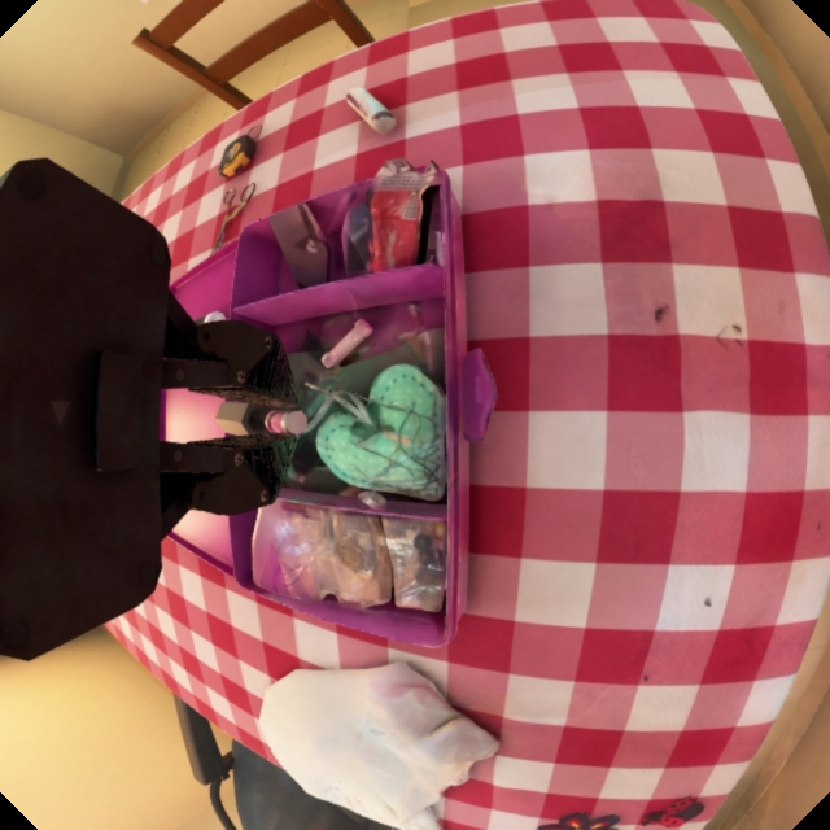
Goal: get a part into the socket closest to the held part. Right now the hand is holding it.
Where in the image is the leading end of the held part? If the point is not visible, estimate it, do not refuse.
[275, 421]
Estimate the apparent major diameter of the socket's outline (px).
23 px
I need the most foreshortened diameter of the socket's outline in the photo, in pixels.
20 px
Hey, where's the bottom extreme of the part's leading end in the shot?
[273, 432]
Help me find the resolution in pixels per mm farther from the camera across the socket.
1.4
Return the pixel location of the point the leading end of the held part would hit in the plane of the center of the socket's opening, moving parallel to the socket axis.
[260, 419]
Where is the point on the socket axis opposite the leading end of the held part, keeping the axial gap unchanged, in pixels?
[272, 421]
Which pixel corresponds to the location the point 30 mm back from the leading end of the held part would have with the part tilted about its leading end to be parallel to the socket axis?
[304, 425]
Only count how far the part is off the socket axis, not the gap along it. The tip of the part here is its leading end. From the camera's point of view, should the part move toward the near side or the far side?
Toward the near side.
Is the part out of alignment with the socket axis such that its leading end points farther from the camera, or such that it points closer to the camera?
farther
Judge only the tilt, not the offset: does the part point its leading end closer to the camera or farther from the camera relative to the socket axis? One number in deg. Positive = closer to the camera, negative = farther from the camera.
-16
